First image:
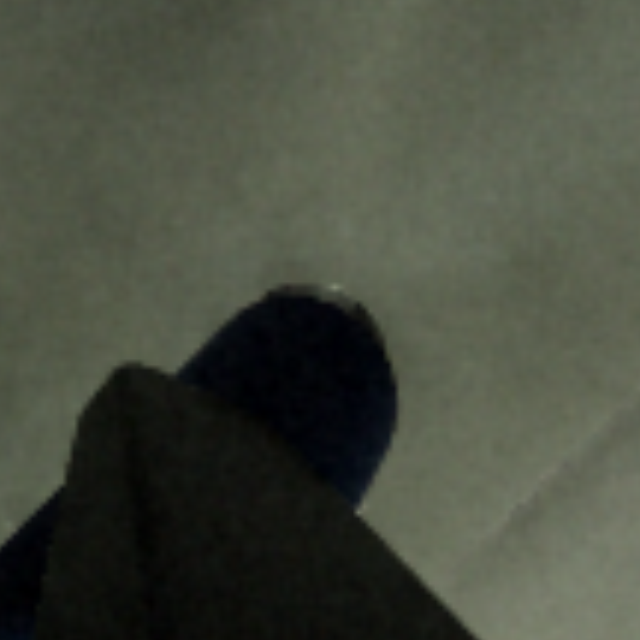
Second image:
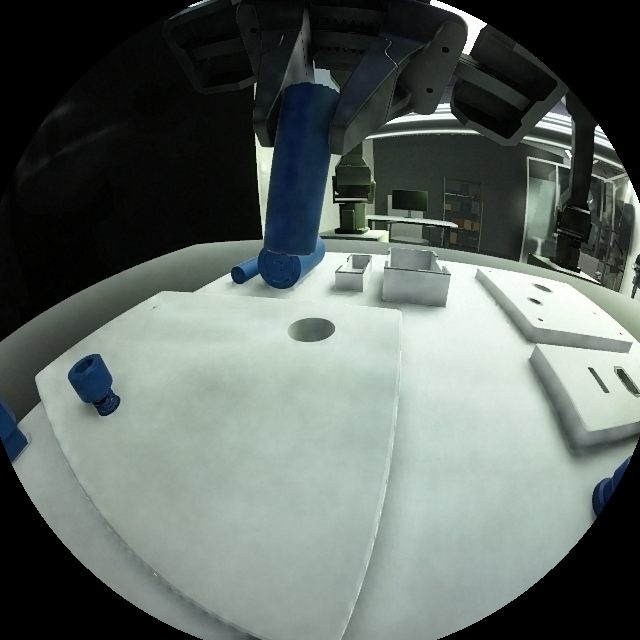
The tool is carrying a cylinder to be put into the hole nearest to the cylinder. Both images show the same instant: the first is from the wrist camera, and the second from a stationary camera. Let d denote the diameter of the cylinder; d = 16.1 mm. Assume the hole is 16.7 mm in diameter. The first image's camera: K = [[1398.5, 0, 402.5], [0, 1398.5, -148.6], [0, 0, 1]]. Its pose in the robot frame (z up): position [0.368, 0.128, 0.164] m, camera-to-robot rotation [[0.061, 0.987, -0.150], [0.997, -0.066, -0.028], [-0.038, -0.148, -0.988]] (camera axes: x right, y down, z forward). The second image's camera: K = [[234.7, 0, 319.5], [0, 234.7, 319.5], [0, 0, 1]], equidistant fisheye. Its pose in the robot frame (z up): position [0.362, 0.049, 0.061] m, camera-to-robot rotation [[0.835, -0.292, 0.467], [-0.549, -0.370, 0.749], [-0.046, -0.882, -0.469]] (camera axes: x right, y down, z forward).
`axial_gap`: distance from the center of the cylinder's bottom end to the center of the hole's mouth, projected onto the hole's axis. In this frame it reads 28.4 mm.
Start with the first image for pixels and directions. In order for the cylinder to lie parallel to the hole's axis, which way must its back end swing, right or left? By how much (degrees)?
9° right
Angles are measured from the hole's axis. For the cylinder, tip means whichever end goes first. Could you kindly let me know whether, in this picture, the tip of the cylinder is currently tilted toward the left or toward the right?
The tip is tilted toward the right.
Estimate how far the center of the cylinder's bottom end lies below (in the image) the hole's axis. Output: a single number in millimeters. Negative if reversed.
-4.1
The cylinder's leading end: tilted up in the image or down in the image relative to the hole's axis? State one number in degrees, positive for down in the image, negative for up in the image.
-8
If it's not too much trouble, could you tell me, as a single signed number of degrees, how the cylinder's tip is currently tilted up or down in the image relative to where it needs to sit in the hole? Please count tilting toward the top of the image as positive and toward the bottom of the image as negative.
+8°
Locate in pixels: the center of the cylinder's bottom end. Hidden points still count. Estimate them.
(299, 395)
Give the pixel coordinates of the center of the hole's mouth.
(304, 370)
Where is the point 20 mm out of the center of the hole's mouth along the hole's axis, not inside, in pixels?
(279, 422)
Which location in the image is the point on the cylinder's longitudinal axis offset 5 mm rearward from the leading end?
(281, 419)
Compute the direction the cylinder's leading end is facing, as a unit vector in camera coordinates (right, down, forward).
[0.20, 0.01, 0.98]
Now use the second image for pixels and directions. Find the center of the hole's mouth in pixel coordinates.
(310, 328)
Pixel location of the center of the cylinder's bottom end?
(289, 248)
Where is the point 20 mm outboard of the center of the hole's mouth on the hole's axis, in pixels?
(307, 273)
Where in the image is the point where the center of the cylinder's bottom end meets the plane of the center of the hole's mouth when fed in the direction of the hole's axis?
(297, 328)
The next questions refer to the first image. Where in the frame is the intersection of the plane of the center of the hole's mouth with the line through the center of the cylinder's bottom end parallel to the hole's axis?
(331, 327)
